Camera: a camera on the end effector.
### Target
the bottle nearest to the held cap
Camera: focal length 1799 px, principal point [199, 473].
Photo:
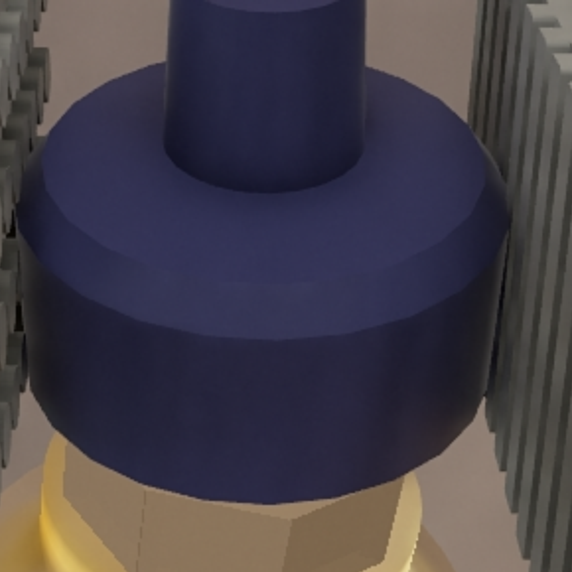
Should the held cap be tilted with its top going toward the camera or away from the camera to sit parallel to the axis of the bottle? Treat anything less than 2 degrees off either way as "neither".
neither
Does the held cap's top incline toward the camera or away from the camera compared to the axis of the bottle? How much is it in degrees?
1 degree away
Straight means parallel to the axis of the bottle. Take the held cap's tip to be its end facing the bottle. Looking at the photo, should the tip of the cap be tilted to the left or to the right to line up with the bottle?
To the left.
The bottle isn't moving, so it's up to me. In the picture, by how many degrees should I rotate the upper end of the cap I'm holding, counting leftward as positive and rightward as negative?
-6°
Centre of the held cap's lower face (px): [257, 350]
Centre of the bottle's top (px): [249, 393]
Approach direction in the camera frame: [-0.10, 0.73, 0.67]
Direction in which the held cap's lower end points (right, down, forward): [0.00, 0.75, 0.66]
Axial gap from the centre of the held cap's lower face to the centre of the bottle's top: 3 mm
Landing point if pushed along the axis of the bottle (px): [249, 395]
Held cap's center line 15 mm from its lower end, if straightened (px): [295, 108]
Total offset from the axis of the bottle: 0 mm
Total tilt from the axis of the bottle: 6 degrees
